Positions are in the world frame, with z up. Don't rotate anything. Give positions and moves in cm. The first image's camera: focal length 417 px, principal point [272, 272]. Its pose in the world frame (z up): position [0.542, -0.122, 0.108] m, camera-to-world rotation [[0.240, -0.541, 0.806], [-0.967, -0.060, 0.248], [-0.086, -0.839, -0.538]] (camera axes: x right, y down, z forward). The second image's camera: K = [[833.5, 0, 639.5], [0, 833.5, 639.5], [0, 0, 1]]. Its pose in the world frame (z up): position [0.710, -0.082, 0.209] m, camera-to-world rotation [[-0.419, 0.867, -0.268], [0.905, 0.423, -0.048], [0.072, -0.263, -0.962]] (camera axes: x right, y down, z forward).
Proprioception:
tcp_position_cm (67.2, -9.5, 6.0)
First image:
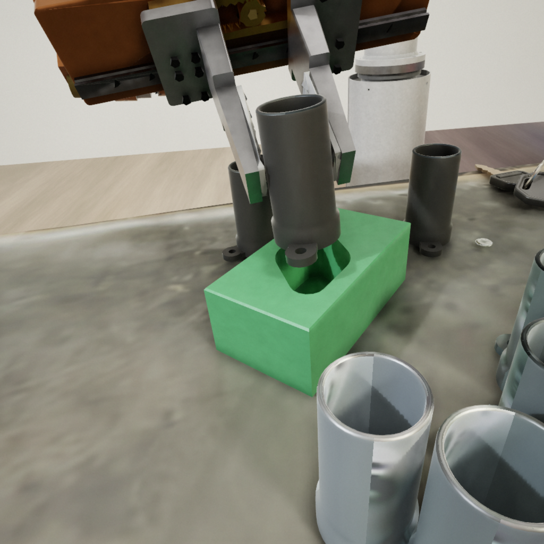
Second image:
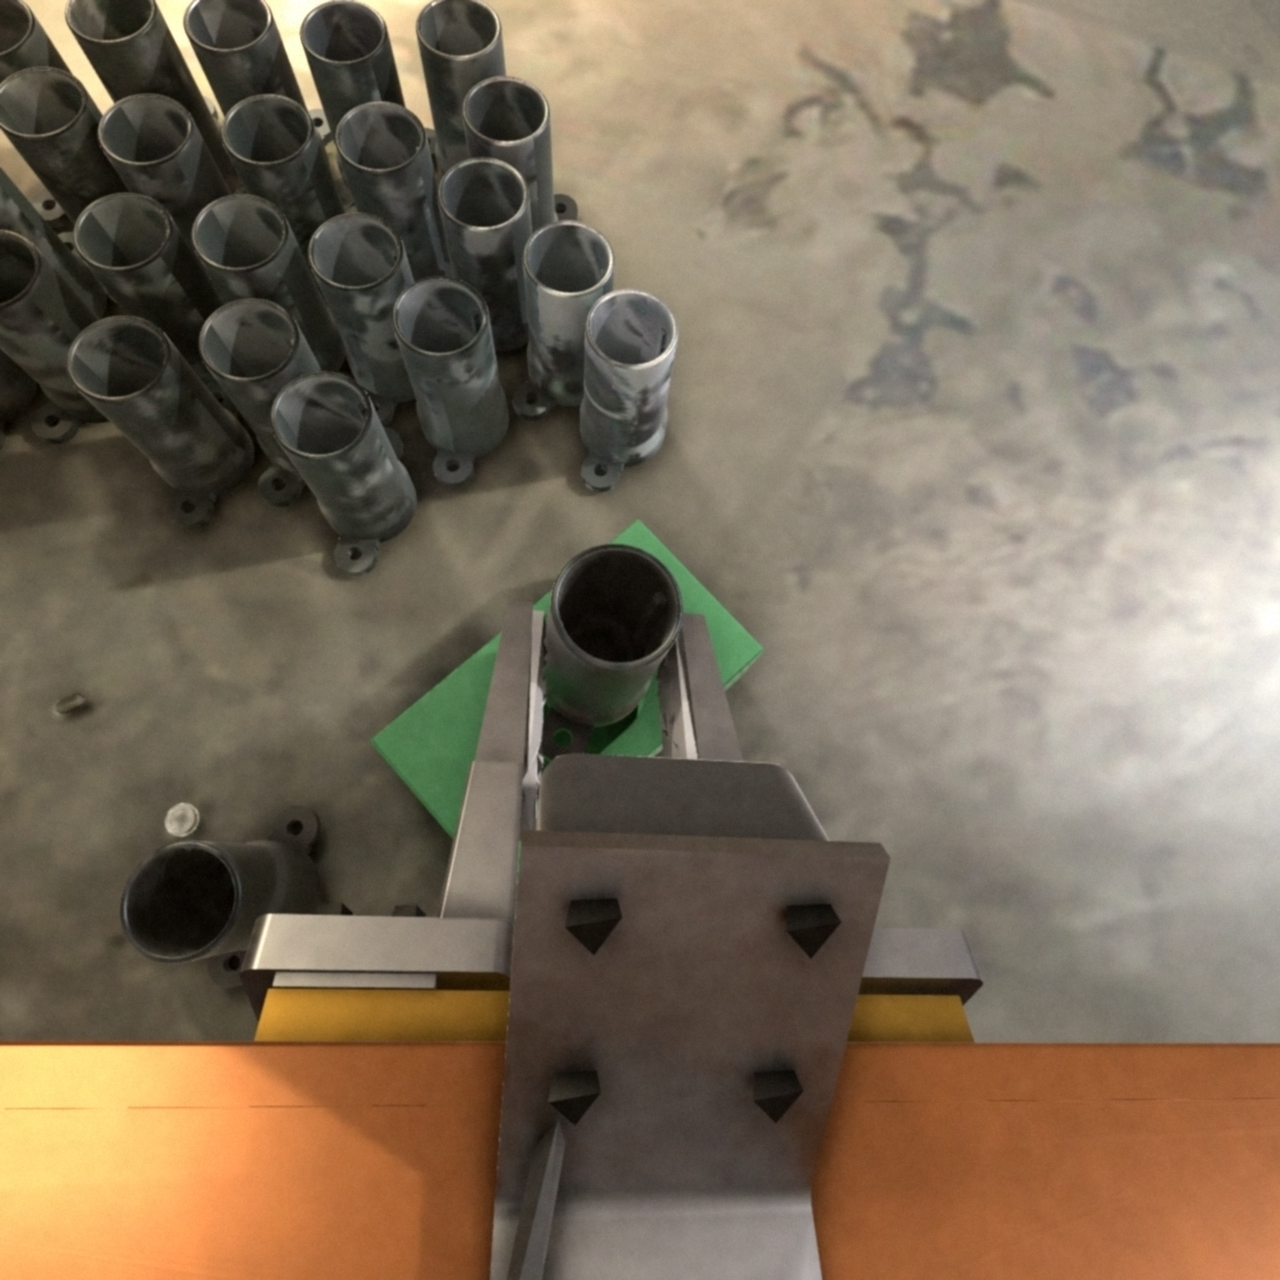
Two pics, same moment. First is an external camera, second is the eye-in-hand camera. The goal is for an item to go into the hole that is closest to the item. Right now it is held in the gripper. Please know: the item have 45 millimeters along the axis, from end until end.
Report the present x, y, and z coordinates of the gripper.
(67.2, -9.5, 6.0)
